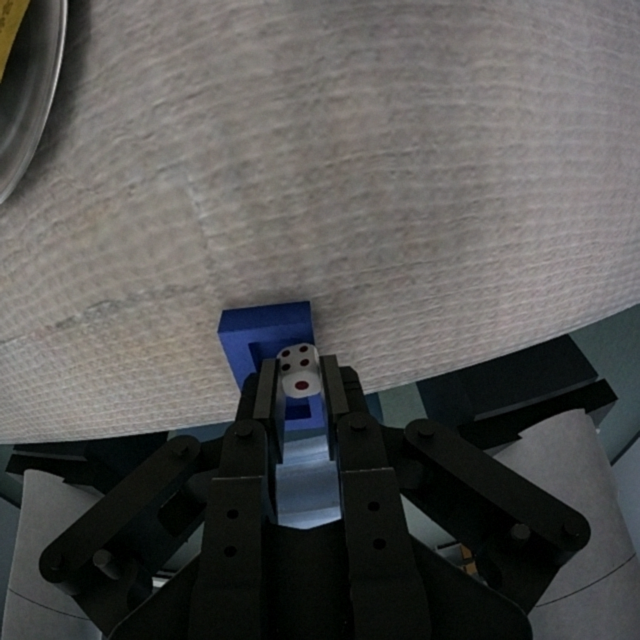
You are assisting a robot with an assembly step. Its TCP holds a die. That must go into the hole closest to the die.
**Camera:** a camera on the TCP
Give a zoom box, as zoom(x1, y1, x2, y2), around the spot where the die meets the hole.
zoom(220, 270, 390, 440)
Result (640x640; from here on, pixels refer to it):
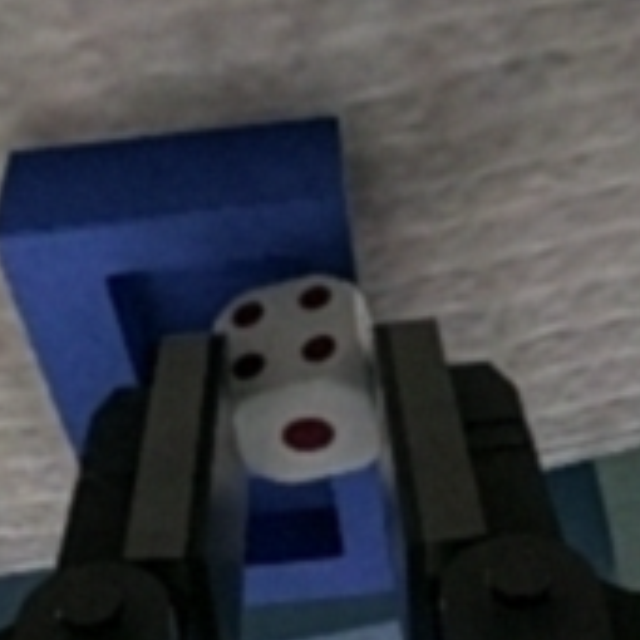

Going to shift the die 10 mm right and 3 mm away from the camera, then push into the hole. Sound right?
Not yet. That move goes the wrong way. Twist the die 10 degrees clockwise, as seen from its back end. Move the die 10 mm left and 3 mm away from the camera. Then push it straight in.

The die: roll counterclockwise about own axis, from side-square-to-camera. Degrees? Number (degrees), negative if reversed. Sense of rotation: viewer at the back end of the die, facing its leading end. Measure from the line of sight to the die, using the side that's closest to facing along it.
15

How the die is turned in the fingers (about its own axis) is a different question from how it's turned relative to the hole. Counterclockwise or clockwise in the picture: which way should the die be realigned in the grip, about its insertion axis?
clockwise

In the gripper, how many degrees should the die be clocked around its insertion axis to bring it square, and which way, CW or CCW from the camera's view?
13° CW
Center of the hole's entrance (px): (213, 331)
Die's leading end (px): (301, 328)
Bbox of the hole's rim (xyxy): [102, 254, 314, 400]
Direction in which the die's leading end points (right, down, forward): [-0.09, -0.62, 0.78]
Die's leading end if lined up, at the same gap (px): (212, 348)
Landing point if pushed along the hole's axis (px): (300, 311)
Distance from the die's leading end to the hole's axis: 11 mm
